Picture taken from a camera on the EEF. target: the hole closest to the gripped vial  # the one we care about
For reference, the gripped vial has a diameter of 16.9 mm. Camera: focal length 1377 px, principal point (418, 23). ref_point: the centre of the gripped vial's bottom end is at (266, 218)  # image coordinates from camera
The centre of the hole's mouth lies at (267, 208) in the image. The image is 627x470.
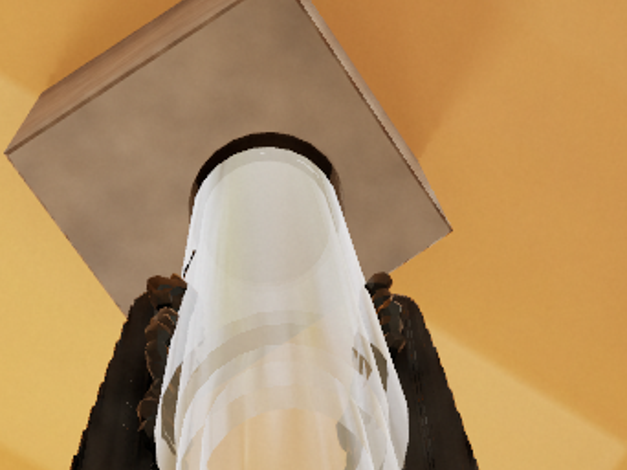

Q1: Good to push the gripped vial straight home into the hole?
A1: No. Swing the gripped vial's rear end 5° to the far side, pivoting on its leading end. Move the gripped vial 6 mm to the far side. Then guide it straight in.
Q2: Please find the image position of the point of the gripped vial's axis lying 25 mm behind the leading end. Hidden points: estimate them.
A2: (270, 272)
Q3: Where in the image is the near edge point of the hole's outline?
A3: (260, 132)
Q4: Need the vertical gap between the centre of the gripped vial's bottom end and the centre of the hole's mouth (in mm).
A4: 25
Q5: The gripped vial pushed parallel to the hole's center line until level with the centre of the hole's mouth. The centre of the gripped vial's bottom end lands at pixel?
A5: (261, 163)
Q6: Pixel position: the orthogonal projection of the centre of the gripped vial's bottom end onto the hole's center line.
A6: (272, 269)
